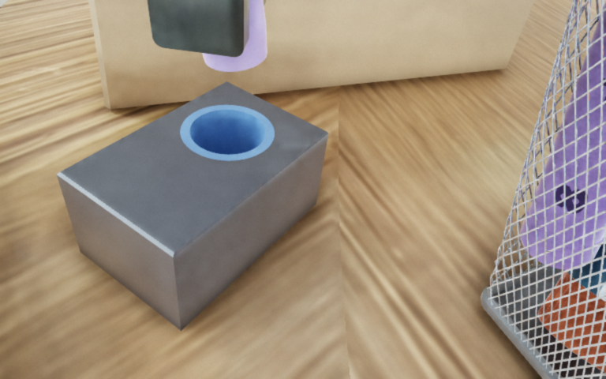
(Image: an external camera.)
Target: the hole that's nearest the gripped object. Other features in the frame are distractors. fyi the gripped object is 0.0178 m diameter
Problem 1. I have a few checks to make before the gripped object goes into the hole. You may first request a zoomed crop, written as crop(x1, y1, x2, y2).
crop(150, 10, 350, 210)
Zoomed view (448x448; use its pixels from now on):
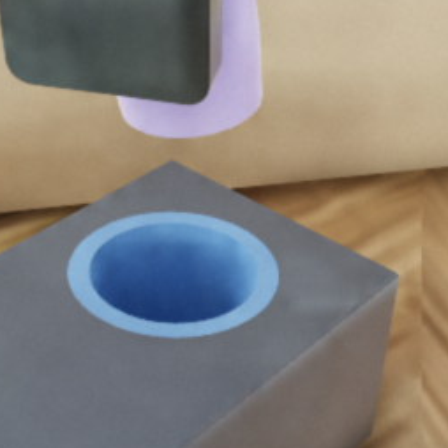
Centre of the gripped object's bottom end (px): x=192, y=104
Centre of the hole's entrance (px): x=174, y=270
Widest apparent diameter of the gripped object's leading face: 142 px
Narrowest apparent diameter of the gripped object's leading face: 65 px
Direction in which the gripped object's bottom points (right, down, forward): [0.05, 0.74, 0.67]
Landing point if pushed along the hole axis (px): x=189, y=272

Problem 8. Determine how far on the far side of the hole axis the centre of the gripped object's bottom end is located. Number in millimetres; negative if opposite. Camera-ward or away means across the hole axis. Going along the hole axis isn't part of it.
-0.4

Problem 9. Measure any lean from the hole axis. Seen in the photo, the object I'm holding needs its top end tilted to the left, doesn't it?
No

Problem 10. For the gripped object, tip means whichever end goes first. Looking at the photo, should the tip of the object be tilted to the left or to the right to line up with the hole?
To the left.

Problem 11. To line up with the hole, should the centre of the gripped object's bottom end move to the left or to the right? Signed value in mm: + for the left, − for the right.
2.0

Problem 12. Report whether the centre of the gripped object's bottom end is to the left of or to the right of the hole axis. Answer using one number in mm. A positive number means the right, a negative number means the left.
2.0
